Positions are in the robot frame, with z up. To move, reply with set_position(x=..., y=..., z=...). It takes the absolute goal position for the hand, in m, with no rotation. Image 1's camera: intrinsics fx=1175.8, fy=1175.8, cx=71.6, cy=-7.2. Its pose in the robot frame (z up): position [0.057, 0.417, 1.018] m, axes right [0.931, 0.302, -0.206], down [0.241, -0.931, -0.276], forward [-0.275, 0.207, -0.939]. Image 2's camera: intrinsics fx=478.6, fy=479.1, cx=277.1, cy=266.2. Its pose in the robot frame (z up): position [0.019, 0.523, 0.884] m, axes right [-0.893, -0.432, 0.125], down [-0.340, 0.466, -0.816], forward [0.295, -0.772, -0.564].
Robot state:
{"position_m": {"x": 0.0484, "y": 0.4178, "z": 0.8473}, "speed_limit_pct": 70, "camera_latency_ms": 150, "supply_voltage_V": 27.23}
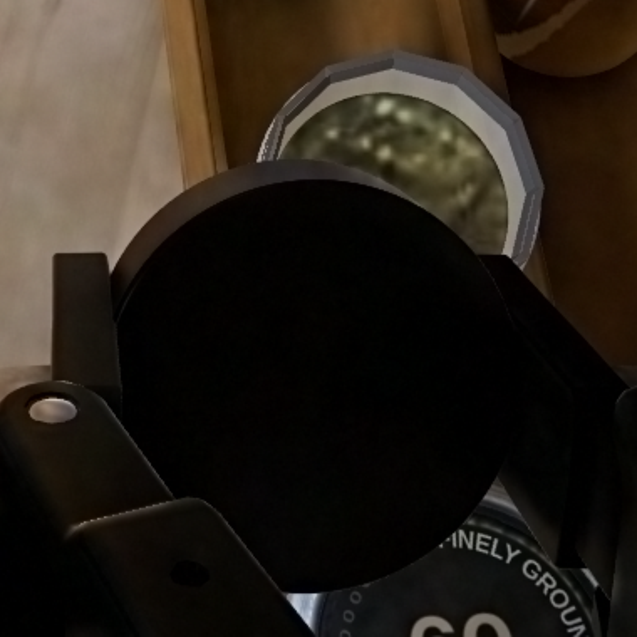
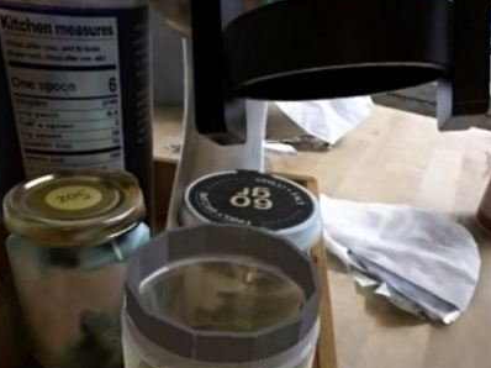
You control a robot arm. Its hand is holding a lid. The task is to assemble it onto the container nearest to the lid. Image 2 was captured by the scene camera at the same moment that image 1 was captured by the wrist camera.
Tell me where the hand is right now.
{"x": 0.0484, "y": 0.4178, "z": 0.8473}
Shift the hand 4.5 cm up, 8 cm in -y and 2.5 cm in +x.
set_position(x=0.0734, y=0.3378, z=0.8923)
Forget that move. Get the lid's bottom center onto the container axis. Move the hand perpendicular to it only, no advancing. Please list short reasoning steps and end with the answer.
Now at {"x": 0.0484, "y": 0.4178, "z": 0.8473}
Move by {"x": 0.0087, "y": 0.0299, "z": 0.0000}
x: 0.0484 + 0.0087 = 0.0571
y: 0.4178 + 0.0299 = 0.4477
z: 0.8473 + 0.0000 = 0.8473
=> set_position(x=0.0571, y=0.4477, z=0.8473)
